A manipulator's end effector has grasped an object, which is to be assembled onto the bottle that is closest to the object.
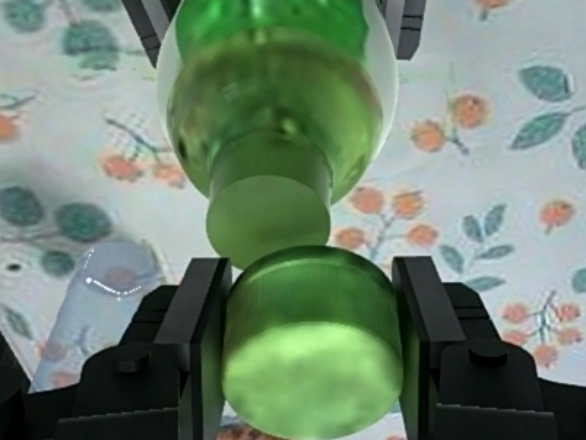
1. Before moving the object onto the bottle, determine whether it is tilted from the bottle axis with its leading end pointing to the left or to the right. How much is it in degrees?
0°
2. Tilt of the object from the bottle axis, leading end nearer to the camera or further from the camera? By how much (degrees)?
3° nearer
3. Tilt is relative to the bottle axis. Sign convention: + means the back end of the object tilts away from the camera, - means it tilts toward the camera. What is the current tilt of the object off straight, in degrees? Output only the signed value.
+3
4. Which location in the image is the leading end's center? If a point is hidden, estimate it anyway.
[312, 308]
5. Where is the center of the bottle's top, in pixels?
[268, 227]
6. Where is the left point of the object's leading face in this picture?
[226, 306]
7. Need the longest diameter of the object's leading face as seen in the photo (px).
171
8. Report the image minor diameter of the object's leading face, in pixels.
121
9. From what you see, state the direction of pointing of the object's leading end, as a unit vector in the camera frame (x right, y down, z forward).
[-0.02, -0.52, 0.85]
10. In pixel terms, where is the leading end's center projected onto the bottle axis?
[262, 308]
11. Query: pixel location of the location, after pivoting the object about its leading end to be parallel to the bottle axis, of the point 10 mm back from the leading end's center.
[312, 350]
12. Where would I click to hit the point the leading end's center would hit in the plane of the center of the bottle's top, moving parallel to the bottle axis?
[312, 227]
